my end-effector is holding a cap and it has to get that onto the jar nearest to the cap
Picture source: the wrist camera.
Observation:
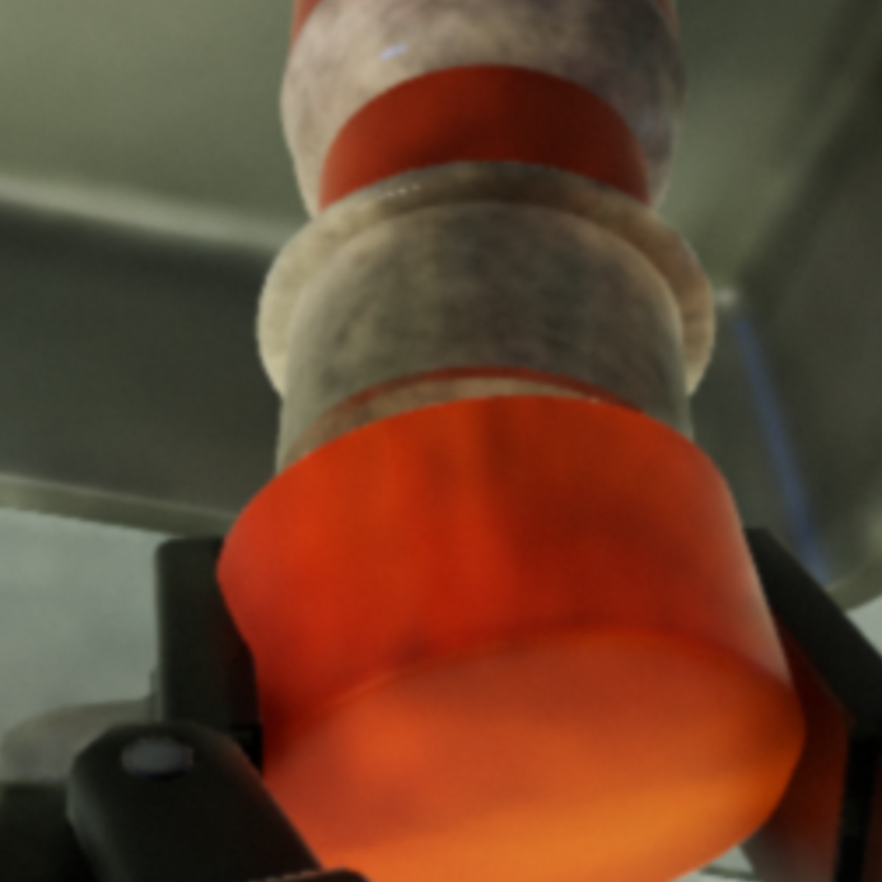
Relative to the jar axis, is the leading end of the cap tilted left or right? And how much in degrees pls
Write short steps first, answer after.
Leading end at (472, 563)
20 mm back along its center line: (515, 772)
If it were straight, that would be at (475, 769)
The difference has a component of 40.6 px right
At about 13.14 px/mm, that's 40.6 / 13.14 = 3.1 mm
Its rear end leans asin(3.1 / 20) = 9° that way, so its leading end points left
Final answer: Left, 9°
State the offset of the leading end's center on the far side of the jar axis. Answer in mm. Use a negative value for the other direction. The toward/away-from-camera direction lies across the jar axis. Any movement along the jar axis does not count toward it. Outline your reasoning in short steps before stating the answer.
Leading end at (472, 563), jar at (483, 510)
Gap along the axis ≈ 13.0 mm
Pushed straight on, it lands at (471, 447)
Its miss has a component of 63.6 px closer to the camera
Scale that way ≈ 7.17 px/mm
Offset = 63.6 / 7.17 = 8.9 mm
Final answer: -8.9
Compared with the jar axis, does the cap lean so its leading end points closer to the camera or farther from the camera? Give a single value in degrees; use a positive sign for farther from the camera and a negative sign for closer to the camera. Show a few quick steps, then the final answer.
If it were straight, the cap would be seen about 52° from end-on
It's seen about 55° from end-on
Its rear end leans 55 - 52 = 3° farther from the camera, so its leading end points closer to the camera
Final answer: -3
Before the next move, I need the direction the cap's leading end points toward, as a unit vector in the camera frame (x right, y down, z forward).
[-0.06, -0.74, 0.67]
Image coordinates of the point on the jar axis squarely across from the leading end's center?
(485, 625)
